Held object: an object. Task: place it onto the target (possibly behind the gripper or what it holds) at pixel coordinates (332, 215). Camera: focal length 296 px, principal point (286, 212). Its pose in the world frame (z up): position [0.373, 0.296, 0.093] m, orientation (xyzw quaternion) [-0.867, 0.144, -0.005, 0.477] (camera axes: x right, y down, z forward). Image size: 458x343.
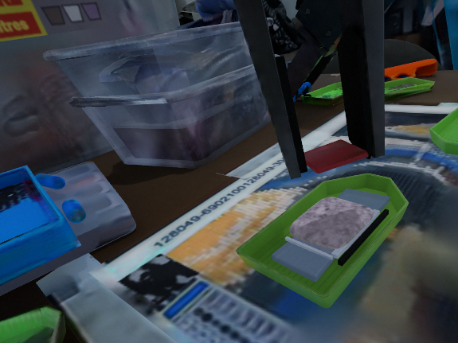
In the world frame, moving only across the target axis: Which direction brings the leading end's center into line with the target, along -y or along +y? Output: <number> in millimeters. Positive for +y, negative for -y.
2

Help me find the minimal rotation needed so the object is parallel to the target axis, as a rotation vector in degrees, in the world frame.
[5, 4, 0]

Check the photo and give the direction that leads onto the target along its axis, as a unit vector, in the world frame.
[0.00, 0.00, -1.00]

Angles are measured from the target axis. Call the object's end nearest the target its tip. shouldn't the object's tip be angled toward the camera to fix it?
no

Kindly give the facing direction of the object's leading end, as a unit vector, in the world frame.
[0.07, -0.09, -0.99]

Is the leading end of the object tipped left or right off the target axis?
right

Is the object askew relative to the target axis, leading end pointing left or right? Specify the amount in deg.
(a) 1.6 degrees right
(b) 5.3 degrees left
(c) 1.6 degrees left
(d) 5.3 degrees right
d

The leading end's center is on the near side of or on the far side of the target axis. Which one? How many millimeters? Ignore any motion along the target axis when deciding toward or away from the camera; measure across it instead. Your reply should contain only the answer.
near side, 2 mm

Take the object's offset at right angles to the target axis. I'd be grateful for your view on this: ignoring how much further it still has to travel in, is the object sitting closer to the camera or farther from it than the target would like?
closer
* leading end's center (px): (330, 157)
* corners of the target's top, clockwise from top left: (287, 224), (326, 193), (375, 207), (339, 244)
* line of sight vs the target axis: 55.4 degrees
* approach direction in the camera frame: [0.13, 0.83, 0.55]
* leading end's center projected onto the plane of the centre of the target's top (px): (333, 218)
